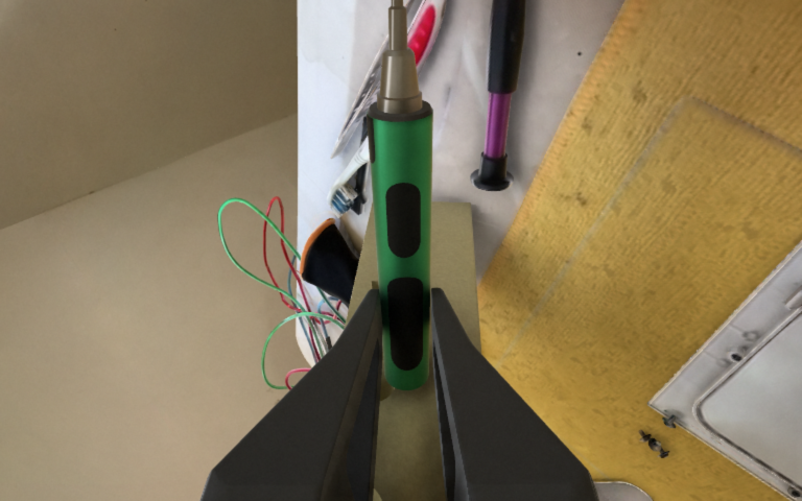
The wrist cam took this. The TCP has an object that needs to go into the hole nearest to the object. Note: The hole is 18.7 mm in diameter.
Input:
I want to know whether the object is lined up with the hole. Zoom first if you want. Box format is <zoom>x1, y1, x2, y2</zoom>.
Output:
<zoom>310, 200, 550, 440</zoom>
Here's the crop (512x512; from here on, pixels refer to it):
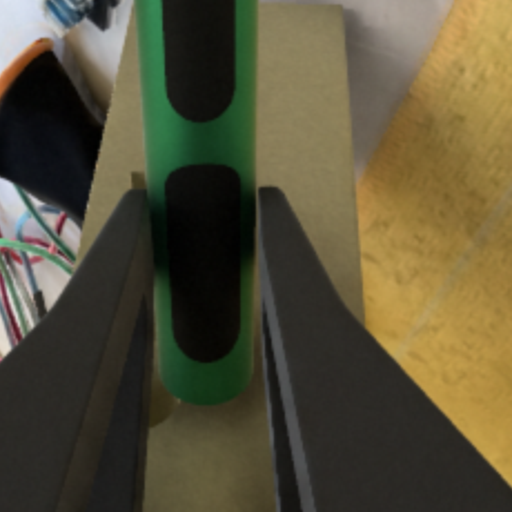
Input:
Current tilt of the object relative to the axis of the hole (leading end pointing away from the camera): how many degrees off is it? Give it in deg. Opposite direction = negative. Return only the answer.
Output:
-5
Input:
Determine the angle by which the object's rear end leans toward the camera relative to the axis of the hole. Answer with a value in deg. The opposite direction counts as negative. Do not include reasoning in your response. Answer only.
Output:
-5
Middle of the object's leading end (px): x=206, y=369
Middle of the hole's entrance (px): x=130, y=383
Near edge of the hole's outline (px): x=132, y=432
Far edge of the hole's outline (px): x=129, y=338
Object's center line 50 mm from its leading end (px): x=200, y=130
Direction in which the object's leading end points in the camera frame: [0.02, 0.82, 0.57]
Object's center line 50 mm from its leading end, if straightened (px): x=200, y=151
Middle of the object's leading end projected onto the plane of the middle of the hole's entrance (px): x=206, y=380
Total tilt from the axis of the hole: 5°
